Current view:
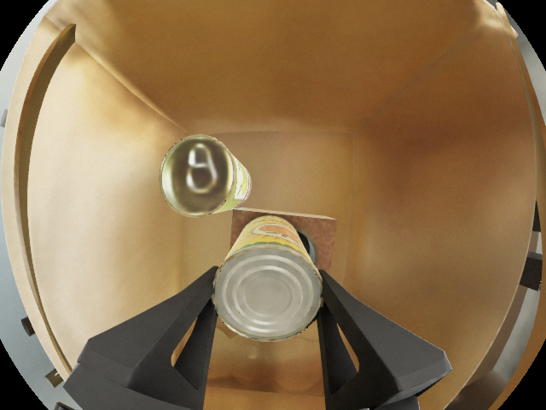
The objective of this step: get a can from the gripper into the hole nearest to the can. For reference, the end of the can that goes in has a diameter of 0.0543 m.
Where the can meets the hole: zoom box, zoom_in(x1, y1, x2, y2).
zoom_in(180, 170, 330, 320)
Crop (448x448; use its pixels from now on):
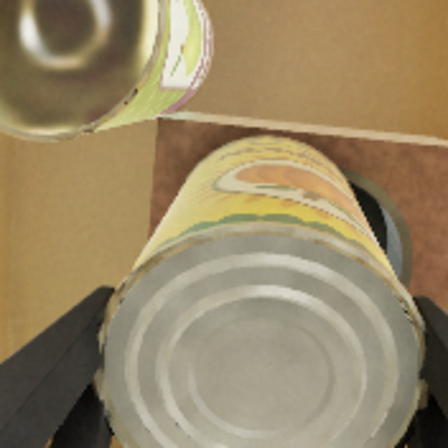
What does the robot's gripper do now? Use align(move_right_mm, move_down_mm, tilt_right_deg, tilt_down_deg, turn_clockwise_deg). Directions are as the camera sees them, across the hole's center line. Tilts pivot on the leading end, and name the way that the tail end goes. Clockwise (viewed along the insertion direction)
align(13.7, 13.3, -1, -4, 0)
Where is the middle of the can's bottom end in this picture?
(266, 227)
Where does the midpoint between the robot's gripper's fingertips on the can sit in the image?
(263, 320)
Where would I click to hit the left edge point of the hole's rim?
(220, 263)
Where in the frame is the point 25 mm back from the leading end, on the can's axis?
(265, 256)
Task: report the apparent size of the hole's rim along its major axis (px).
181
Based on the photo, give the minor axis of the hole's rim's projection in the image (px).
171
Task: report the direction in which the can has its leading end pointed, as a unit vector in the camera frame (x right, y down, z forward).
[-0.01, -0.10, 1.00]
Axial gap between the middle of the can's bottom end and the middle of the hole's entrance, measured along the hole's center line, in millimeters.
Unclear from this far: roughly 0 to 19 mm. A closer look would help.
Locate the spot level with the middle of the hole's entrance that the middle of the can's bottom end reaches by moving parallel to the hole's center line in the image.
(267, 222)
